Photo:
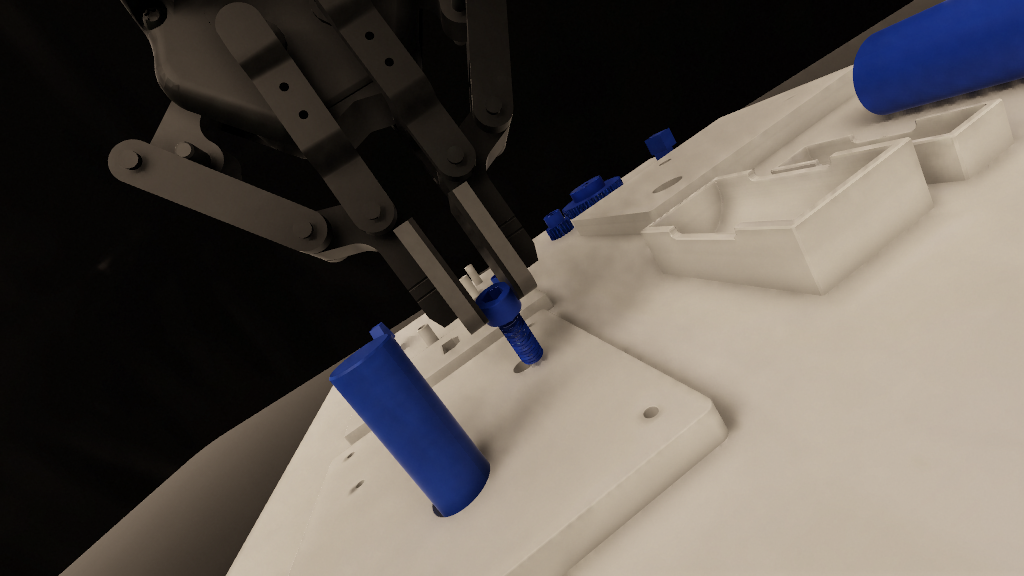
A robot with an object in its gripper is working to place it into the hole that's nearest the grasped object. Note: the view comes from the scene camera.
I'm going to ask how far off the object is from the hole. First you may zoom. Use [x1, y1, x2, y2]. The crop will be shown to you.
[460, 280, 580, 400]
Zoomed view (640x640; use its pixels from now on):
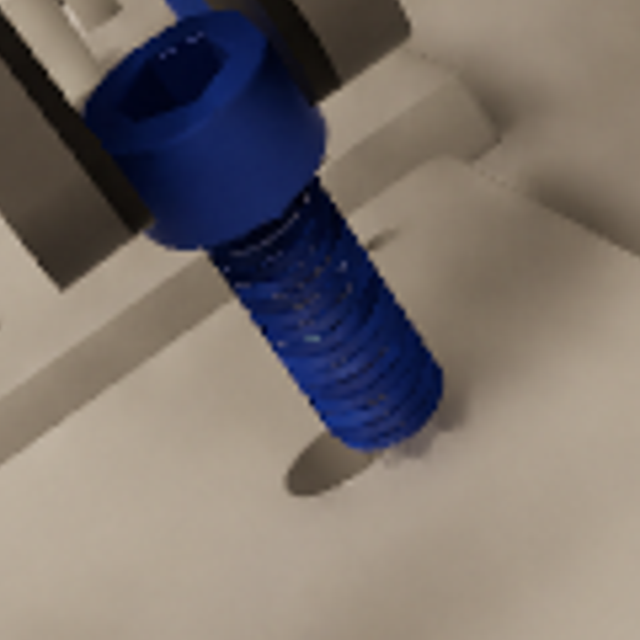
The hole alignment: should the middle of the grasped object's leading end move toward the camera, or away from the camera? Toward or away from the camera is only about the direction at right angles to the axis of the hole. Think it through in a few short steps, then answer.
Leading end at [387, 403], hole at [343, 448]
Gap along the axis ≈ 2.4 mm
Pushed straight in, it lands at [407, 432]
Its miss has a component of 23.5 px toward the camera
Scale that way ≈ 6.18 px/mm
Offset = 23.5 / 6.18 = 3.8 mm
Answer: away
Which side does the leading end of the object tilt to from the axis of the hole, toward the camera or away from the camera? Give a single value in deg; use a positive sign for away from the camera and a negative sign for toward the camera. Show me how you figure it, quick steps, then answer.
If it were straight, the object would be seen about 67° from end-on
It's seen about 53° from end-on
Its back end leans 67 - 53 = 14° toward the camera, so its leading end points away from the camera
Answer: 14
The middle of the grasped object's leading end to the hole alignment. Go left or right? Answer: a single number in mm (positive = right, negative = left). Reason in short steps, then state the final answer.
Leading end at [387, 403], hole at [343, 448]
Gap along the axis ≈ 2.4 mm
Pushed straight in, it lands at [407, 432]
Its miss has a component of 61.6 px right
Scale that way ≈ 15.3 px/mm
Offset = 61.6 / 15.3 = 4.0 mm
Answer: -4.0
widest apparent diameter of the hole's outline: 137 px
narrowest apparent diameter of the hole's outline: 55 px
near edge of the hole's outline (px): [358, 472]
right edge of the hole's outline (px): [400, 408]
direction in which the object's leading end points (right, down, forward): [0.47, 0.75, 0.47]
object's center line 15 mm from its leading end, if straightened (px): [262, 218]
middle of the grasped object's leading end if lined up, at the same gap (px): [324, 419]
